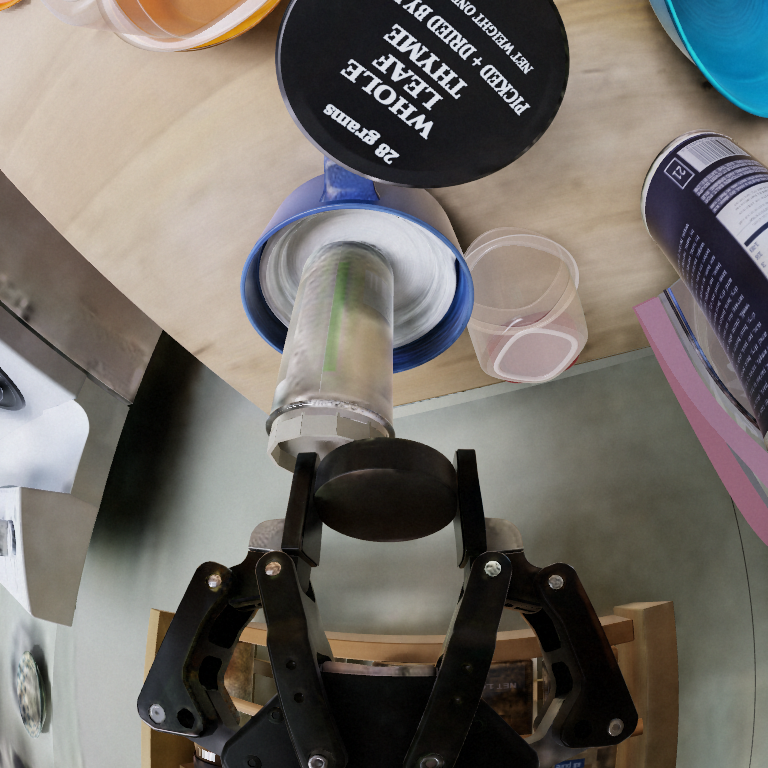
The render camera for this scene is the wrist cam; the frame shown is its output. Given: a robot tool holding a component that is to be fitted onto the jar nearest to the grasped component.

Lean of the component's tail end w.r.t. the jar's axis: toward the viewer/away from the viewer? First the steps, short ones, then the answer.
Leading end at (386, 482)
10 mm back along its center line: (385, 506)
If it were straight, that would be at (386, 509)
The difference has a component of 2.1 px toward the viewer
At about 0.83 px/mm, that's 2.1 / 0.83 = 2.5 mm
Its tail end leans asin(2.5 / 10) = 14° that way, so its leading end points away from the viewer
Final answer: toward

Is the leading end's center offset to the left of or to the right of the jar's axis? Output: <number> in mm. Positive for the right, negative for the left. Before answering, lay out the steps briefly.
Leading end at (386, 482), jar at (327, 461)
Gap along the axis ≈ 6.5 mm
Pushed straight on, it lands at (386, 466)
Its miss has a component of 59.6 px to the right
Scale that way ≈ 2.77 px/mm
Offset = 59.6 / 2.77 = 21.5 mm
Final answer: 21.5

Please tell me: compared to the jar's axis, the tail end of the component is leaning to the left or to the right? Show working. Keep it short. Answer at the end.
Leading end at (386, 482)
10 mm back along its center line: (385, 506)
If it were straight, that would be at (386, 509)
The difference has a component of 0.9 px to the left
At about 2.9 px/mm, that's 0.9 / 2.9 = 0.3 mm
Its tail end leans asin(0.3 / 10) = 2° that way, so its leading end points to the right
Final answer: left

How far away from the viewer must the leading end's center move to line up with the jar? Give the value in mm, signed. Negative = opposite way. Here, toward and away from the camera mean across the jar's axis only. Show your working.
Leading end at (386, 482), jar at (327, 461)
Gap along the axis ≈ 6.5 mm
Pushed straight on, it lands at (386, 466)
Its miss has a component of 1.4 px away from the viewer
Scale that way ≈ 1.05 px/mm
Offset = 1.4 / 1.05 = 1.3 mm
Final answer: -1.3
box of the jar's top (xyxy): [268, 434, 387, 482]
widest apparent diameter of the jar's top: 120 px
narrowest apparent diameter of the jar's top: 47 px
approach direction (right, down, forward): [0.01, -0.82, 0.57]
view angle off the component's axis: 56°
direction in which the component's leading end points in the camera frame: [0.02, -0.65, 0.76]
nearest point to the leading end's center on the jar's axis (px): (325, 478)
